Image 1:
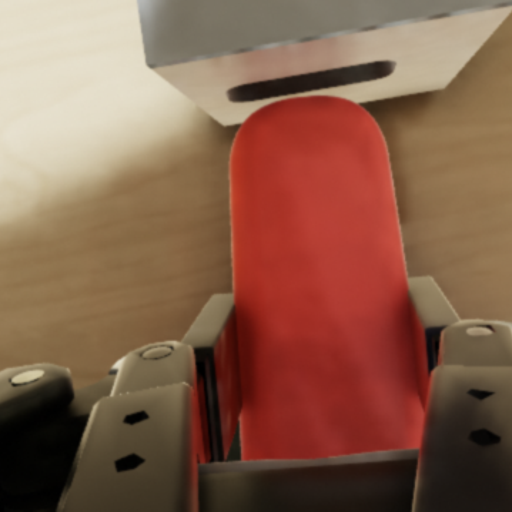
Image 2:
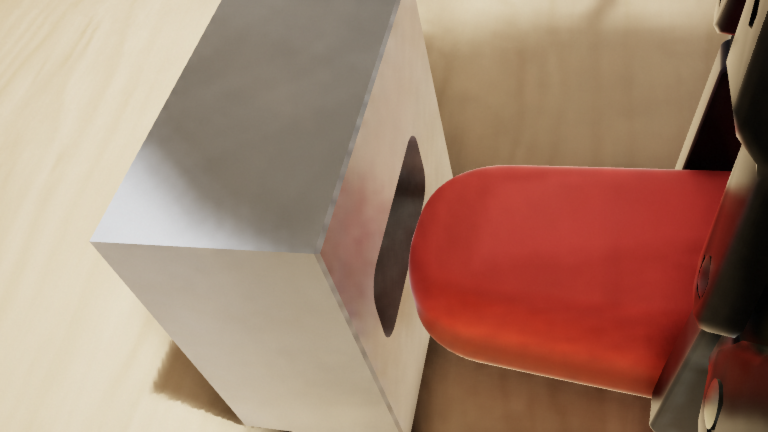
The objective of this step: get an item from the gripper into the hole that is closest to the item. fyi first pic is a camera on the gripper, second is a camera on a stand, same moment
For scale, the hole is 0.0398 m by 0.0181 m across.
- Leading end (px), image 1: (303, 100)
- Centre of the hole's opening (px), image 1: (310, 82)
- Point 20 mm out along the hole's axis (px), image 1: (324, 167)
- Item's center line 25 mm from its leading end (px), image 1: (313, 206)
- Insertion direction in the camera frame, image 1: [-0.16, -0.98, 0.08]
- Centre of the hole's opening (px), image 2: (401, 232)
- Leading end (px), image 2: (419, 250)
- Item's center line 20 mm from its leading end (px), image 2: (524, 261)
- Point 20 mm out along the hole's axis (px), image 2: (506, 236)
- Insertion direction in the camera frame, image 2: [-0.96, -0.04, 0.29]
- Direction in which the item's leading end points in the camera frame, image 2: [-0.94, -0.09, 0.34]
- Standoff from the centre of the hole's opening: 3.5 mm
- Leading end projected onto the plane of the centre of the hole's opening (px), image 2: (401, 249)
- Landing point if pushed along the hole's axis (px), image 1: (300, 86)
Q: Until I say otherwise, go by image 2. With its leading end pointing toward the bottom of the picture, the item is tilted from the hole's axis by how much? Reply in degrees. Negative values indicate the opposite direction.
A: -3
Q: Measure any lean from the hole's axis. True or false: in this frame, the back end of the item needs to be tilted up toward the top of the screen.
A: True
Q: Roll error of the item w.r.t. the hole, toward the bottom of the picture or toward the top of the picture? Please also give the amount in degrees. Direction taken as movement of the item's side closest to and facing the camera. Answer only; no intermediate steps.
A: 1 degree down
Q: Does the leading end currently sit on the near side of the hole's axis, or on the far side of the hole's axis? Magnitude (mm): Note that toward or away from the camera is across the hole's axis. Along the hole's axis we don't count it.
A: 0.5 mm to the far side
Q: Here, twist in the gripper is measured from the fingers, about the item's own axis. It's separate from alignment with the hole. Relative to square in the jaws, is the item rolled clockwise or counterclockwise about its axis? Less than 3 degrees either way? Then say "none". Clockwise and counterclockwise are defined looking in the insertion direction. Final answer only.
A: none
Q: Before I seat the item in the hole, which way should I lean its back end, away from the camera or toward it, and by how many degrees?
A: Away from the camera, by 3 degrees.
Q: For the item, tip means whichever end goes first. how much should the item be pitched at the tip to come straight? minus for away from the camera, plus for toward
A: +3°
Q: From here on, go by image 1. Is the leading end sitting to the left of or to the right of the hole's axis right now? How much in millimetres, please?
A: 2.3 mm left
